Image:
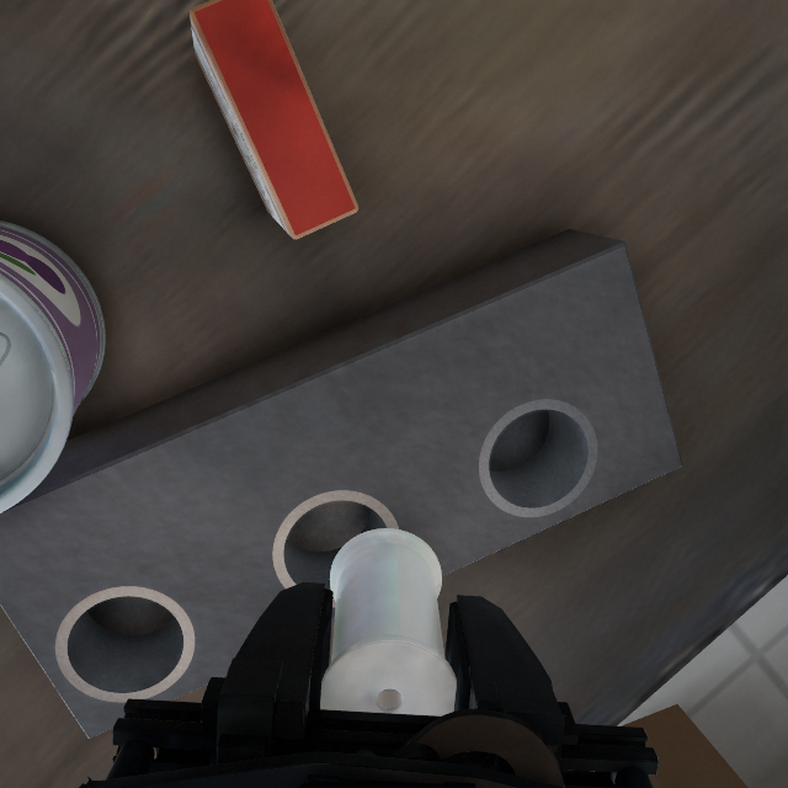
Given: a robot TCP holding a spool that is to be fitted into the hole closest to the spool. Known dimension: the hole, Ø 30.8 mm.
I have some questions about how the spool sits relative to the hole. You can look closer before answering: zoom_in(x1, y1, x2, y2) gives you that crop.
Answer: zoom_in(150, 428, 510, 788)
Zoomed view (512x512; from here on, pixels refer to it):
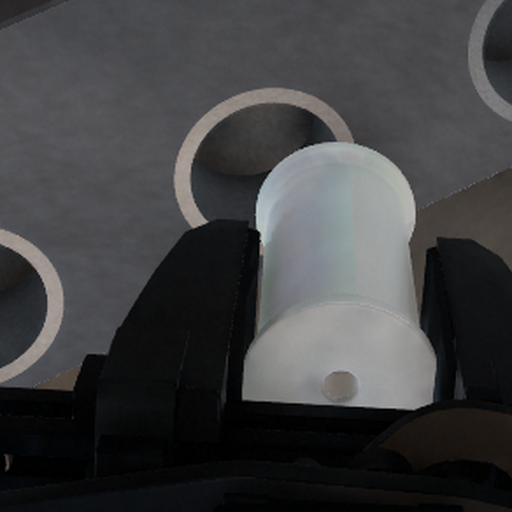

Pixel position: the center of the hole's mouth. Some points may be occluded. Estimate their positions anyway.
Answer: (267,173)

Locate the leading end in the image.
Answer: (335,212)

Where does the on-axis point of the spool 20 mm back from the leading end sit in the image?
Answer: (337,275)

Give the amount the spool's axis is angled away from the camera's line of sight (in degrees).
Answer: 31.6 deg

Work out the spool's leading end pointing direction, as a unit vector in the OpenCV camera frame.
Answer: [-0.03, -0.32, 0.95]

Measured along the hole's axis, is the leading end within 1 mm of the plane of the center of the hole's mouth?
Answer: No

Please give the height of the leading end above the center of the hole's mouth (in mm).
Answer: 18.7 mm

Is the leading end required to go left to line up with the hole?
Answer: Yes

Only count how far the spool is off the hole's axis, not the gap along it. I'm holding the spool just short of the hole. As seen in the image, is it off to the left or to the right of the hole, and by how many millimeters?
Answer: To the right, 9.7 mm

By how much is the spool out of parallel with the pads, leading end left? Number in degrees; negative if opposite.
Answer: +1.3

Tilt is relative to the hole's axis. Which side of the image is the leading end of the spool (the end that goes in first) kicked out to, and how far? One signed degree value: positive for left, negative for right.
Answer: -11.1°
